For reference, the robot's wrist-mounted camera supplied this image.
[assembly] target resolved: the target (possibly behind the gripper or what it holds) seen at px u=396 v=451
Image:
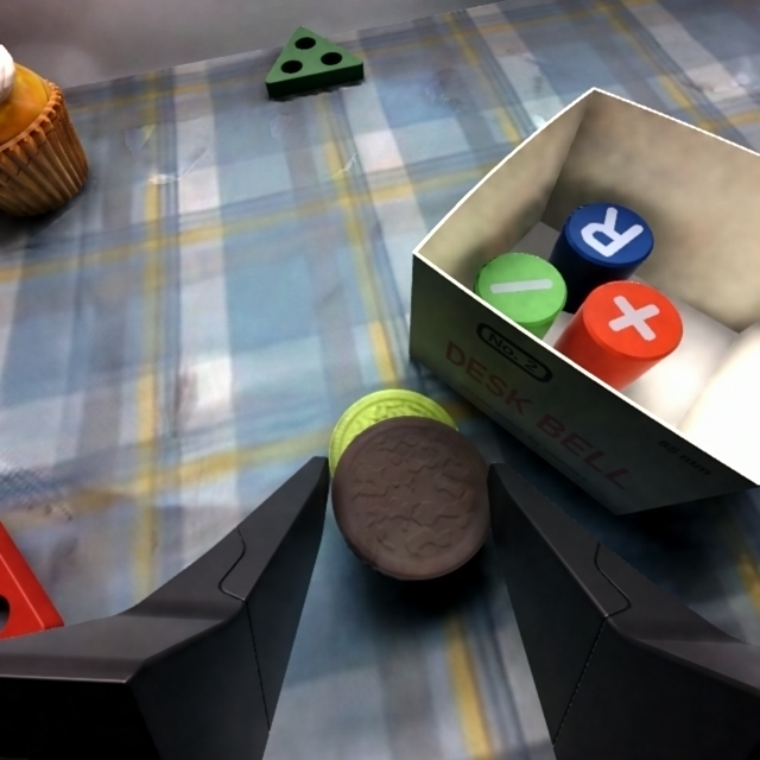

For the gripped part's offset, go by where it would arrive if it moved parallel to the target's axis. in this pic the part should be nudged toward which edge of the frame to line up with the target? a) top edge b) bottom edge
a
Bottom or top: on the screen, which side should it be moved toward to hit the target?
top
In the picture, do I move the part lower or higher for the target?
Move it higher in the picture.
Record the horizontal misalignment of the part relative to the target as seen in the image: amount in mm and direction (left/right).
4.0 mm right
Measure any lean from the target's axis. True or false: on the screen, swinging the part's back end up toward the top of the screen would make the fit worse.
True
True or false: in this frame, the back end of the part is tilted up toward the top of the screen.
True
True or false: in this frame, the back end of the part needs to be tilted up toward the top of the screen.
False
